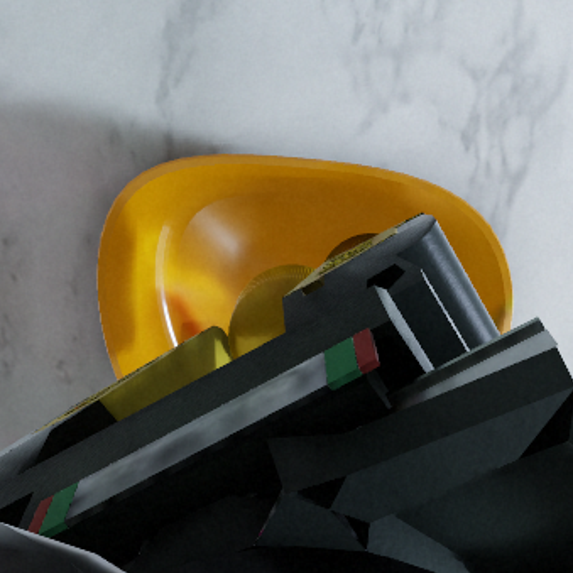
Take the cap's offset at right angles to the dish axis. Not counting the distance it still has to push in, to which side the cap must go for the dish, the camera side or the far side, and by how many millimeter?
To the far side, 7 mm.
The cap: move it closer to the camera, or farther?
Farther
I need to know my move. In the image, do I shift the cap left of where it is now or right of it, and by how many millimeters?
Right of it, 1 mm
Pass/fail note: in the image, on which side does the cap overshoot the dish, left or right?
Left
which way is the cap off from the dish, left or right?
left
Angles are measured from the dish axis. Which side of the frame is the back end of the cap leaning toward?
Left
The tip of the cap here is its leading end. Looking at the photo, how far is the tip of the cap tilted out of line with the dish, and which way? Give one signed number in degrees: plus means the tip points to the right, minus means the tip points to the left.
5°
